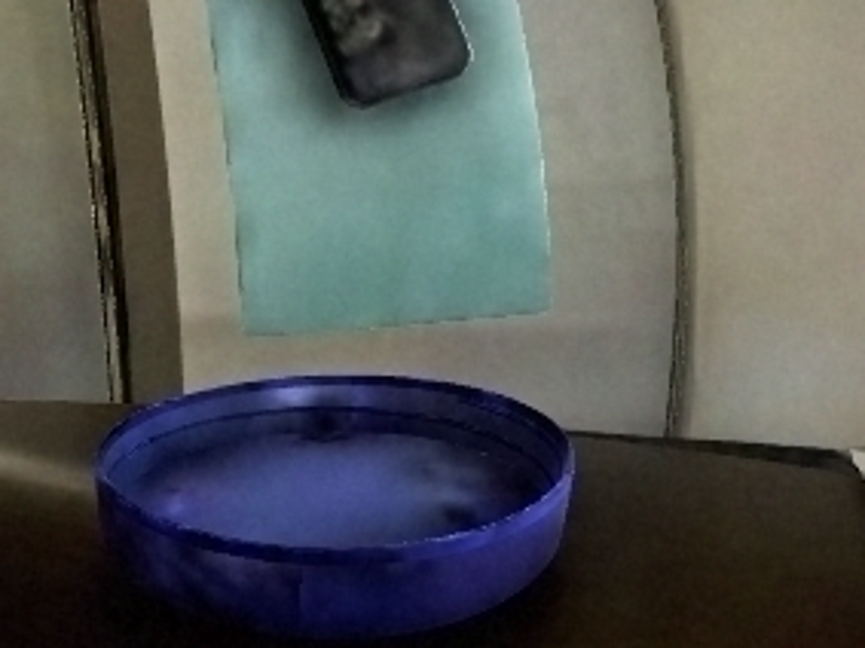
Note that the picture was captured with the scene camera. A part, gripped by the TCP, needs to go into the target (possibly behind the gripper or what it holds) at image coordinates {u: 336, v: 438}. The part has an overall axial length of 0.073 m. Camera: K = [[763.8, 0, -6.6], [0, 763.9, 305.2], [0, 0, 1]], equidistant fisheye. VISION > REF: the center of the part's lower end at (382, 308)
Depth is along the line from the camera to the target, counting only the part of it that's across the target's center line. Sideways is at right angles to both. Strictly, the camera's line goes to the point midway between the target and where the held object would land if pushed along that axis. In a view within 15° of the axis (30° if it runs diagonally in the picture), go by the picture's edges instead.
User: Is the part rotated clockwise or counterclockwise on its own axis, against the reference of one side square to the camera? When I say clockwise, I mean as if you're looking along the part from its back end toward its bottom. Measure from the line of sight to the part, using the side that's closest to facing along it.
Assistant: counterclockwise
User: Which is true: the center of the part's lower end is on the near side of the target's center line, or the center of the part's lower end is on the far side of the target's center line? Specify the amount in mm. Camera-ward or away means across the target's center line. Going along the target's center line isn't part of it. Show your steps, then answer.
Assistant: Bottom at (382, 308), target at (336, 438)
Gap along the axis ≈ 25.7 mm
Pushed straight in, it lands at (380, 443)
Its miss has a component of 4.6 px to the near side
Scale that way ≈ 1.73 px/mm
Offset = 4.6 / 1.73 = 2.7 mm
Answer: near side, 2.7 mm
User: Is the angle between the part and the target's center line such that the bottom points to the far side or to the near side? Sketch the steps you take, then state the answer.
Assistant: If it were straight, the part would be seen about 80° from end-on
It's seen about 83° from end-on
Its back end leans 83 - 80 = 3° to the far side, so its bottom points to the near side
Answer: near side
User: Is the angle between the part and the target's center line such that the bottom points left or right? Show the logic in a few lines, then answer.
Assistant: Bottom at (382, 308)
30 mm back along its center line: (367, 141)
If it were straight, that would be at (374, 140)
The difference has a component of 7.3 px left
At about 5.39 px/mm, that's 7.3 / 5.39 = 1.4 mm
Its back end leans asin(1.4 / 30) = 3° that way, so its bottom points right
Answer: right
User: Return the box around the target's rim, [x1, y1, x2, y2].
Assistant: [101, 378, 567, 545]
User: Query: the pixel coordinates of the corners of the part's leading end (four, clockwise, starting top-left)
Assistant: (253, 304), (476, 286), (557, 314), (243, 339)
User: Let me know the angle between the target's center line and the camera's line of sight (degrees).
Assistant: 71 degrees
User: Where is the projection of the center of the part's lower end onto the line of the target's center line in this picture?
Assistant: (336, 306)
